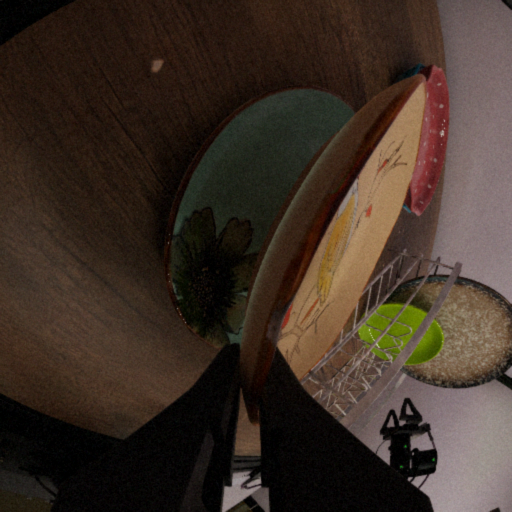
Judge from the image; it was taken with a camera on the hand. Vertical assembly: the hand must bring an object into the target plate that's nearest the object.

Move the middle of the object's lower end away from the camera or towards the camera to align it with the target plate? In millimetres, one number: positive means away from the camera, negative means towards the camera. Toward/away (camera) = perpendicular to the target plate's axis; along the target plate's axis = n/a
+22.7
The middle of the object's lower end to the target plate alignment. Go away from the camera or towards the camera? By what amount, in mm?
22.7 mm away
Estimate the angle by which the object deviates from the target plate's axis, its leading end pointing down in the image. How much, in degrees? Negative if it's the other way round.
0
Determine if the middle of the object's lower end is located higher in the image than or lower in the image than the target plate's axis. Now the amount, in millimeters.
1.5 mm higher
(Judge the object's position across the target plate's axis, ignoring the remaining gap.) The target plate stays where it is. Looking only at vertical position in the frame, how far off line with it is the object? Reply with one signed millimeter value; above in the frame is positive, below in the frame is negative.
+1.5 mm
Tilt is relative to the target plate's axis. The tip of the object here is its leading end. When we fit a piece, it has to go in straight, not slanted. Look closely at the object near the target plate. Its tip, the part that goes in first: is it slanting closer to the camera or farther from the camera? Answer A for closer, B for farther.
A
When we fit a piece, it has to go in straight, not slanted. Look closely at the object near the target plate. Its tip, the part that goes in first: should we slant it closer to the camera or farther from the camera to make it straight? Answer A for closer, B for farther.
B
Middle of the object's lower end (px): (324, 243)
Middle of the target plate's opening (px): (304, 236)
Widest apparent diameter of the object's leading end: 247 px
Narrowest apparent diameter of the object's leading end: 79 px
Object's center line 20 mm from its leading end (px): (355, 259)
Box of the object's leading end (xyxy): [244, 123, 372, 346]
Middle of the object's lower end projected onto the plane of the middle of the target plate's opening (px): (286, 225)
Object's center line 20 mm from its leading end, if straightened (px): (353, 257)
